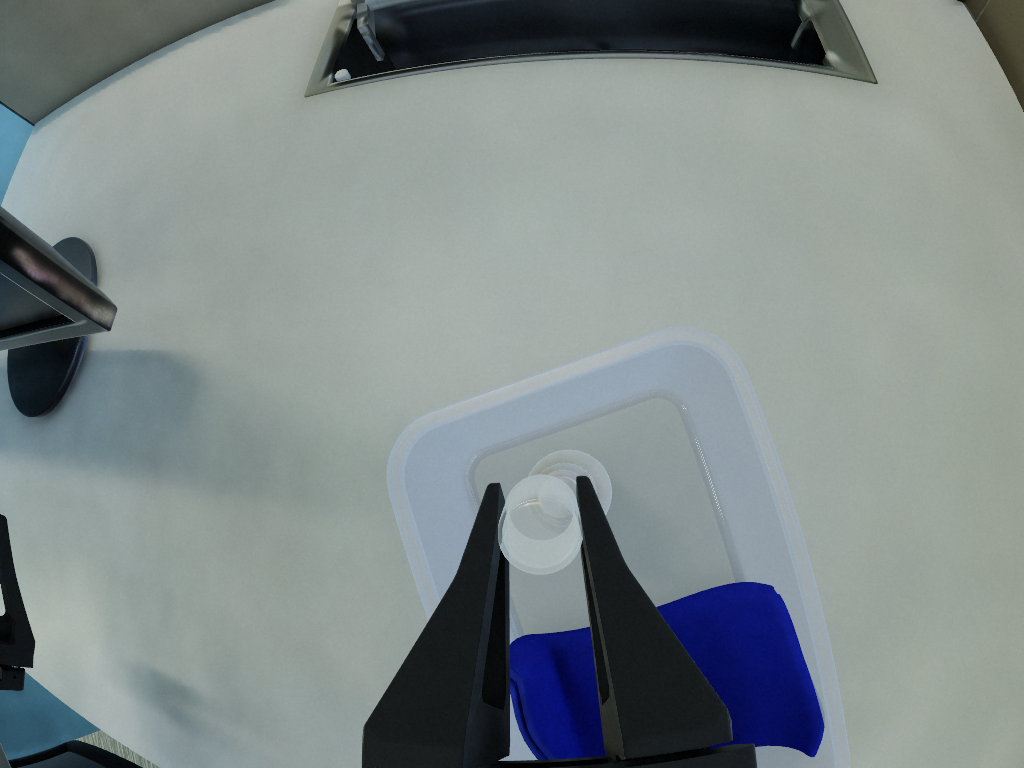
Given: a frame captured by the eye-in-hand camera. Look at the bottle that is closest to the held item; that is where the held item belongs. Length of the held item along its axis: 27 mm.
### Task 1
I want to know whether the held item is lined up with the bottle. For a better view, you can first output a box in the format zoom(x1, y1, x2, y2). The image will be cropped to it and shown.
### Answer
zoom(490, 430, 600, 540)
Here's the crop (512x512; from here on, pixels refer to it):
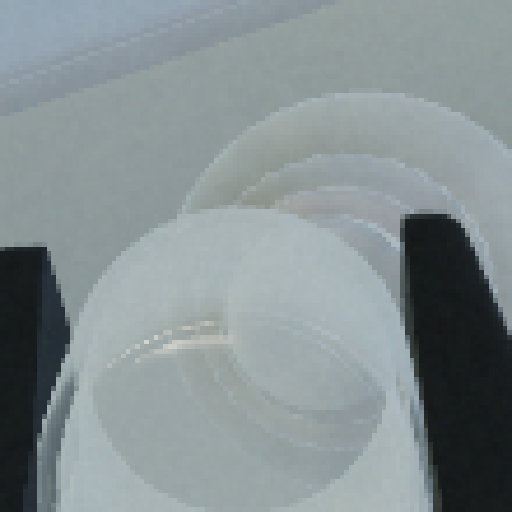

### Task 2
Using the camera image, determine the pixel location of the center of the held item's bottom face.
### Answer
[240, 369]

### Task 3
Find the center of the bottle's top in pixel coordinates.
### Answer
[321, 313]

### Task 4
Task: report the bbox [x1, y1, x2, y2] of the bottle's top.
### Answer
[223, 215, 420, 411]

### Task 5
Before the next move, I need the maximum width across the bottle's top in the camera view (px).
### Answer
198 px

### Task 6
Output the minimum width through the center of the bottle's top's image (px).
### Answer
191 px

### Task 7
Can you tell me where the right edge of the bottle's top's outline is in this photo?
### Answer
[421, 312]

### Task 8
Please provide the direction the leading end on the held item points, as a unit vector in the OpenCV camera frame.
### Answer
[0.07, -0.01, 1.00]

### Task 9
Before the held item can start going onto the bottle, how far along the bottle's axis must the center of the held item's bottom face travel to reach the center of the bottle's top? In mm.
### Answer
Can't tell exactly from nearly end-on: probably 8 to 25 mm. A look from the side would settle it.

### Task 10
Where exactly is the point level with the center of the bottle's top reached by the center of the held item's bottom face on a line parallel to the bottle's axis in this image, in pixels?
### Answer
[260, 359]

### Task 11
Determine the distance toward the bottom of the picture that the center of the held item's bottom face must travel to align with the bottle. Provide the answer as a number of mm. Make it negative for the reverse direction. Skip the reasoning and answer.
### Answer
-3

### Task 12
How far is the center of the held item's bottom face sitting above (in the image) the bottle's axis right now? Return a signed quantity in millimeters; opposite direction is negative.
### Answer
-3

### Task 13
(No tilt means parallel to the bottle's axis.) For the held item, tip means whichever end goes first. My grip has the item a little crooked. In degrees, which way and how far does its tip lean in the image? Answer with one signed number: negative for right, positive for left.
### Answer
6°

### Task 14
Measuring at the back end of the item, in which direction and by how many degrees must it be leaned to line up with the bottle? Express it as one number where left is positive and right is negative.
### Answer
+6°

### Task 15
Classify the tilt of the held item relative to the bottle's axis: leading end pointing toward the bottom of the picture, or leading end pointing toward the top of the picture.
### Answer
Up
